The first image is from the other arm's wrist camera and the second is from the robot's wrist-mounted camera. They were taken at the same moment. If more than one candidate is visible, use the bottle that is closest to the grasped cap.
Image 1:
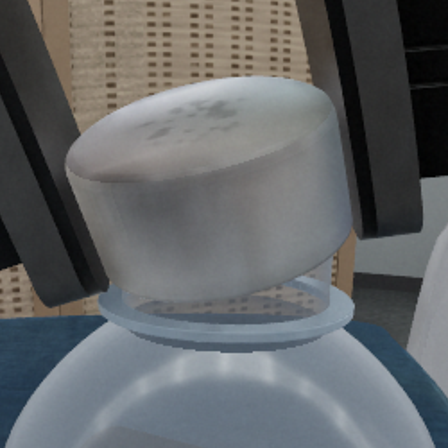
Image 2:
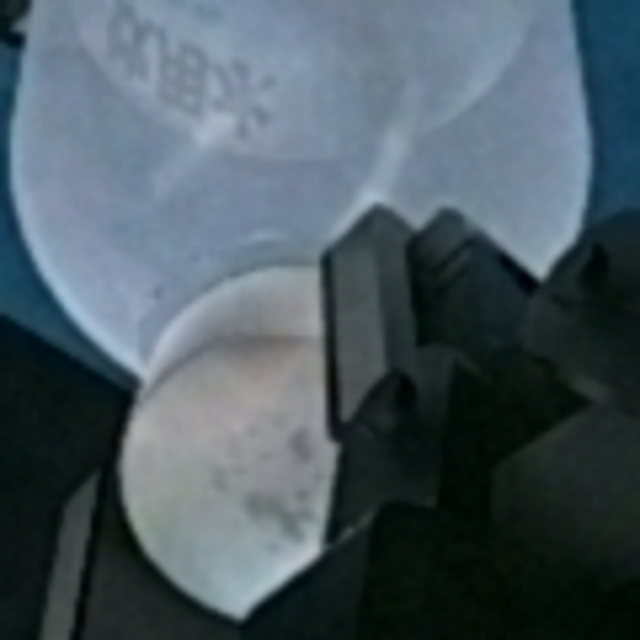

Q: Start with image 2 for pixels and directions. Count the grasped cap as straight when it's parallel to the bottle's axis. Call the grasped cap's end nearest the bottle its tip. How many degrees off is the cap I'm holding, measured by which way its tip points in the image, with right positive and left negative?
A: 3.7°
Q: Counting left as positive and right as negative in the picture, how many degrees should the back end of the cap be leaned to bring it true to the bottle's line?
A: -3.7°
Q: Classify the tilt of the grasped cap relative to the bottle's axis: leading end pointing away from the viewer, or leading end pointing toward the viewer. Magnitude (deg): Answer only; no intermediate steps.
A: 22.2° away
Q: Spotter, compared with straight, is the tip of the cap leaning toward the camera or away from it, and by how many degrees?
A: Away from the camera, 22.2°
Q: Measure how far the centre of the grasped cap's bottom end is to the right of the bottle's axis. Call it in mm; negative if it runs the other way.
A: 0.2
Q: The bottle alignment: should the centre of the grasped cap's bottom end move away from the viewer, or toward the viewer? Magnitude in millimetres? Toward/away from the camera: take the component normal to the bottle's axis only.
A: 0.0 mm
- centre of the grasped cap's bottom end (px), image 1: [225, 231]
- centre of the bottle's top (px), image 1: [225, 293]
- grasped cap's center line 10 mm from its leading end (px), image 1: [205, 158]
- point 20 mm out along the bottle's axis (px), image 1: [228, 131]
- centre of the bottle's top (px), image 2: [298, 353]
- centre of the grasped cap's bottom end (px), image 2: [299, 413]
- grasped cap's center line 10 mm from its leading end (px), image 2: [291, 461]
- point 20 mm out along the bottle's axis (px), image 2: [296, 513]
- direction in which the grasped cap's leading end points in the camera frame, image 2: [0.08, -0.36, 0.93]
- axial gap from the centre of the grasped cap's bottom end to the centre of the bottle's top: 7.8 mm
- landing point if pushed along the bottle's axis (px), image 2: [300, 353]
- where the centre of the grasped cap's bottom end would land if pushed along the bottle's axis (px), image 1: [224, 293]
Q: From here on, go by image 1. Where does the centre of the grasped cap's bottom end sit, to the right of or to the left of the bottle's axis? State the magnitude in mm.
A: 0.2 mm left
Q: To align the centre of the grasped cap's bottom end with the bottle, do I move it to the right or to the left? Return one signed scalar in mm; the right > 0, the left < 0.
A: 0.2
